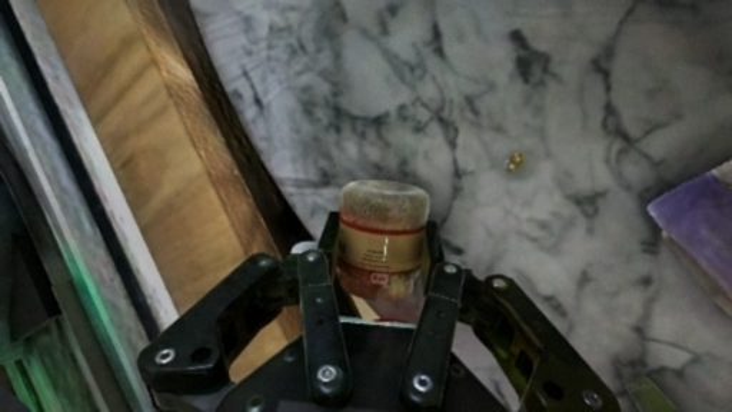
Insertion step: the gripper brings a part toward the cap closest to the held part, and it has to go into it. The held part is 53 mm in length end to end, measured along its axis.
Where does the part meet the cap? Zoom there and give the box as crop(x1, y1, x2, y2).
crop(230, 150, 490, 410)
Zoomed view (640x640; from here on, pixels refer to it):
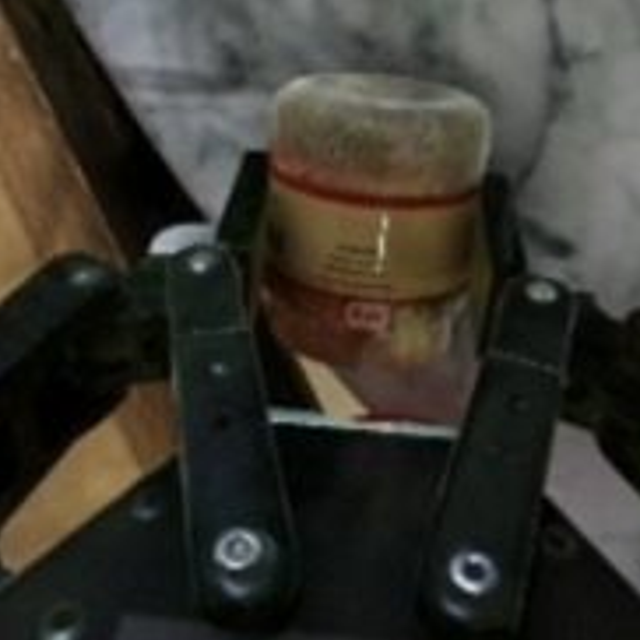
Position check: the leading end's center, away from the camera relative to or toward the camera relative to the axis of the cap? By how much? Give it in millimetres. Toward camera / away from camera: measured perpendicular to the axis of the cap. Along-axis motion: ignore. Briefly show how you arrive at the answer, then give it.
Leading end at [358, 325], cap at [404, 461]
Gap along the axis ≈ 32.9 mm
Pushed straight in, it lands at [343, 459]
Its miss has a component of 7.8 px toward the camera
Scale that way ≈ 2.44 px/mm
Offset = 7.8 / 2.44 = 3.2 mm
Answer: 3.2 mm toward
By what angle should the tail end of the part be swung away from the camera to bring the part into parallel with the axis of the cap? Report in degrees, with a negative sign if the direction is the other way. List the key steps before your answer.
If it were straight, the part would be seen about 67° from end-on
It's seen about 63° from end-on
Its tail end leans 67 - 63 = 4° toward the camera, so its leading end points away from the camera
Answer: 4
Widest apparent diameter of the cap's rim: 177 px
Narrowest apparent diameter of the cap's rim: 97 px
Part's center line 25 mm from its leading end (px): [370, 218]
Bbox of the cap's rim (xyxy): [318, 415, 492, 516]
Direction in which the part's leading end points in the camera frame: [-0.09, 0.96, 0.25]
